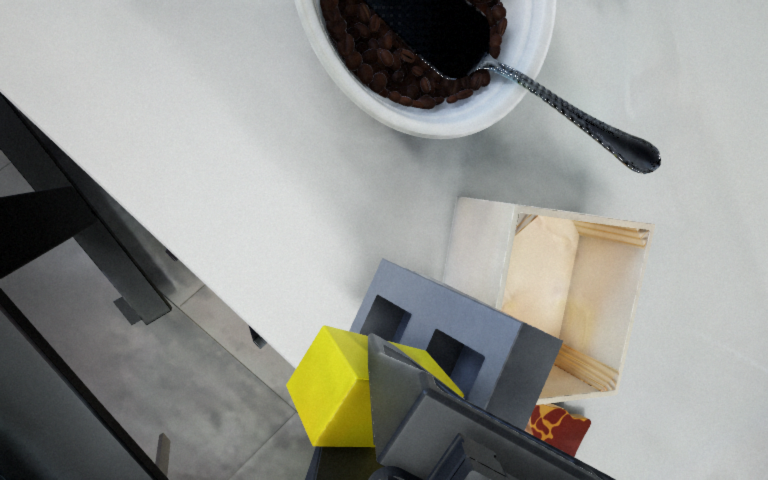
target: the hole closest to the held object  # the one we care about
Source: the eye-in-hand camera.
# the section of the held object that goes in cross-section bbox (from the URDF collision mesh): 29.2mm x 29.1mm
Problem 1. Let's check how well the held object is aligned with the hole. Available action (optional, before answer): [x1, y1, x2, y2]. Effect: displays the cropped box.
[270, 240, 510, 480]
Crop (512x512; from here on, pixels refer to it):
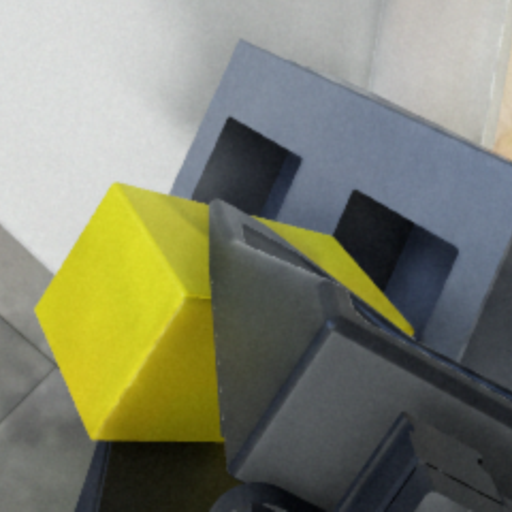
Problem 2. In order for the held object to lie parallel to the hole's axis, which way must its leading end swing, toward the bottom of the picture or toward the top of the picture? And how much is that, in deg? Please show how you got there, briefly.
Leading end at (334, 335)
50 mm back along its center line: (149, 311)
If it were straight, that would be at (154, 306)
The difference has a component of 6.8 px toward the bottom of the picture
At about 6.2 px/mm, that's 6.8 / 6.2 = 1.1 mm
Its back end leans asin(1.1 / 50) = 1° that way, so its leading end points toward the top of the picture
So: Down, 1°
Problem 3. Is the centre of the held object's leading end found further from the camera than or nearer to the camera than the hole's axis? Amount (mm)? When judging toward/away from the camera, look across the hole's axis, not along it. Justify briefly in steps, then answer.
Leading end at (334, 335), hole at (374, 283)
Gap along the axis ≈ 4.3 mm
Pushed straight in, it lands at (347, 337)
Its miss has a component of 19.1 px further from the camera
Scale that way ≈ 3.87 px/mm
Offset = 19.1 / 3.87 = 4.9 mm
So: Further, 4.9 mm
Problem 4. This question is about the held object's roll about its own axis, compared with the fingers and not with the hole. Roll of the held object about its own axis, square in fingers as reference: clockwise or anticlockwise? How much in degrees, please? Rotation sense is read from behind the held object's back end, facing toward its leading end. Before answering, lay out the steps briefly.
Across its leading end, its midline runs from (297, 389) to (372, 280)
Square in the fingers, that would run from (298, 390) to (371, 279)
So it's rolled about 1° clockwise
So: Clockwise, 1°
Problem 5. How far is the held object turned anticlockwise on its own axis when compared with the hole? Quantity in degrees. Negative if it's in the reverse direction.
-13
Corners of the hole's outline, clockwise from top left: (353, 187), (460, 249), (397, 391), (297, 313)
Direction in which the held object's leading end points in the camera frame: [0.70, 0.32, 0.64]
